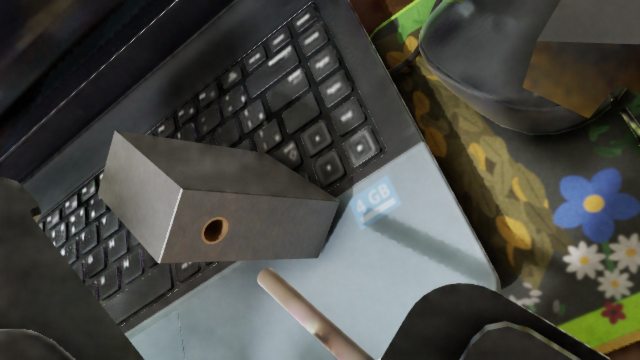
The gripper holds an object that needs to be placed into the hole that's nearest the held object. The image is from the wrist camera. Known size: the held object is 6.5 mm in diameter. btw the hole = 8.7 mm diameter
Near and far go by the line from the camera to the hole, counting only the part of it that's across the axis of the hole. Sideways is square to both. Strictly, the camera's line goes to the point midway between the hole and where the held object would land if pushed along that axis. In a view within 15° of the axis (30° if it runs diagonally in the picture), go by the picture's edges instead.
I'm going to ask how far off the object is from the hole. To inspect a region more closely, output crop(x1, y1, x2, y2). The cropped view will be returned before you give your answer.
crop(170, 190, 340, 360)
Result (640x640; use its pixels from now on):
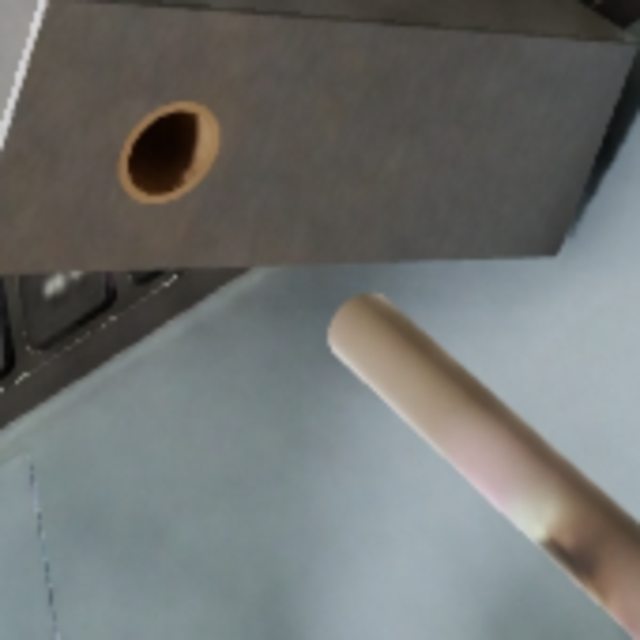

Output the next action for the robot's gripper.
Swing the object's tail end 5.0° away from the camera, pivoting on its leading end. Move the object 8.7 mm towards the camera. Then push it straight in.

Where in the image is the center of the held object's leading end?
(354, 319)

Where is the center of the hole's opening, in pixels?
(169, 153)

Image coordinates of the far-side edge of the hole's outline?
(195, 176)

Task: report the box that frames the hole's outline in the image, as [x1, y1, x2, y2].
[127, 110, 210, 194]

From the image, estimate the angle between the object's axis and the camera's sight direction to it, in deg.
44.8

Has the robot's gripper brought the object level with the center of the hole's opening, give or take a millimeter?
no

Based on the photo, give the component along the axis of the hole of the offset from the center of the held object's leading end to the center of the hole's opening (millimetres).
22.8

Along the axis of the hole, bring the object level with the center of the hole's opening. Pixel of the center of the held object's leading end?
(219, 197)
